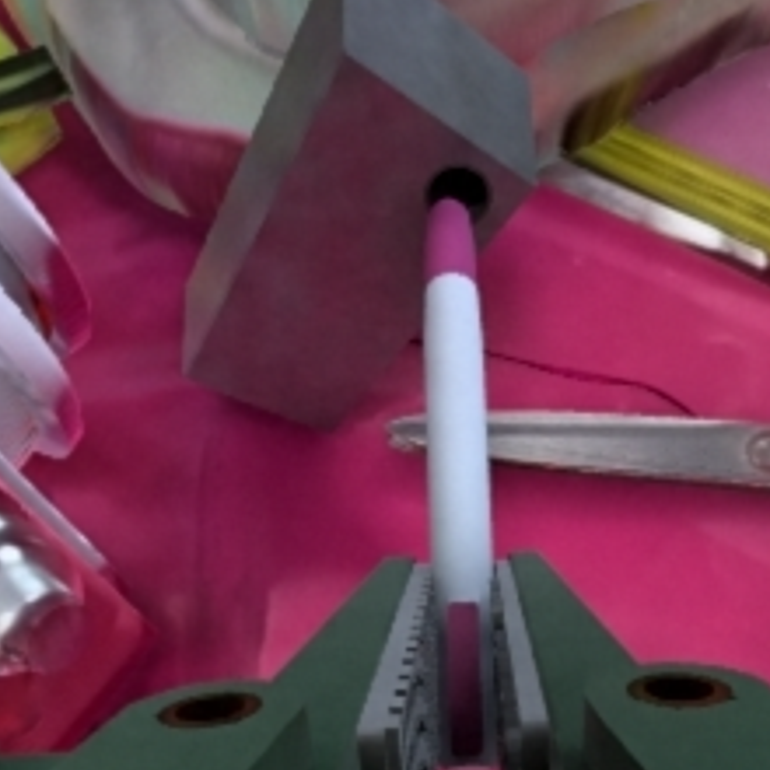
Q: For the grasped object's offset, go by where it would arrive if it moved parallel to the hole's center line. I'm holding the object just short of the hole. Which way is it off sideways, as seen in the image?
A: Left.
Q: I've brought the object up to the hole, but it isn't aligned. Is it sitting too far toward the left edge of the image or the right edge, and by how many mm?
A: The left edge, 2 mm
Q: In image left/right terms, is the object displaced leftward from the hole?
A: Yes
